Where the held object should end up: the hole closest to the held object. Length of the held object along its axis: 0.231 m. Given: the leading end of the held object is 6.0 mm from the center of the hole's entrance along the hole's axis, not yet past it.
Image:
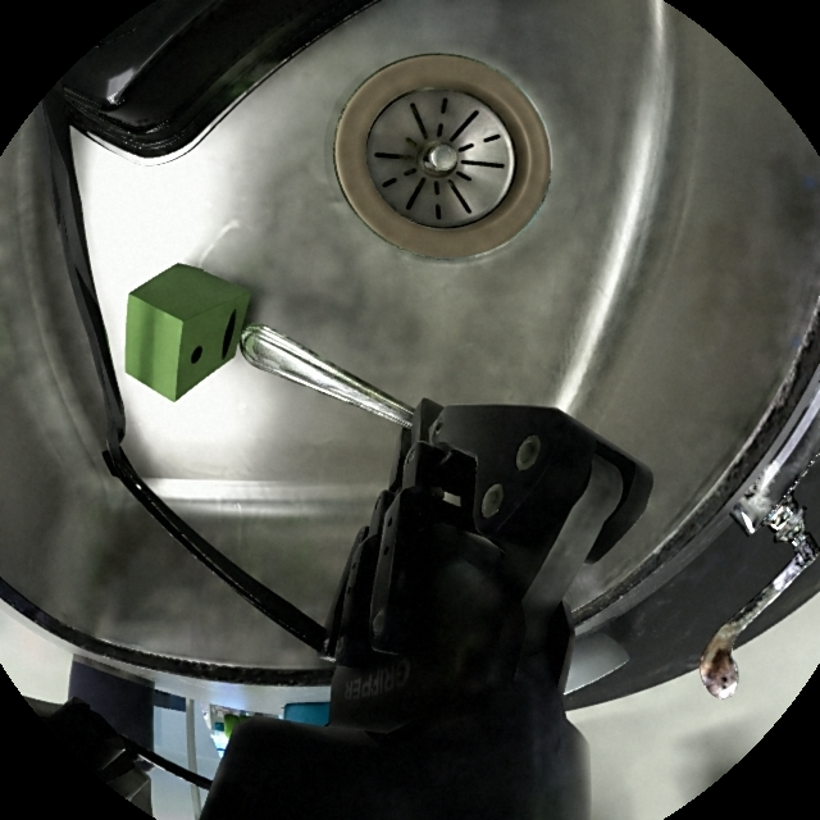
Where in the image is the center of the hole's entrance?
(228, 335)
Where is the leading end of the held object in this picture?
(240, 336)
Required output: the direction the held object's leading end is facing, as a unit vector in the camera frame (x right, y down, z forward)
[-0.89, -0.43, -0.15]
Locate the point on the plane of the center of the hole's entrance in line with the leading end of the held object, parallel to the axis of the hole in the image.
(230, 331)
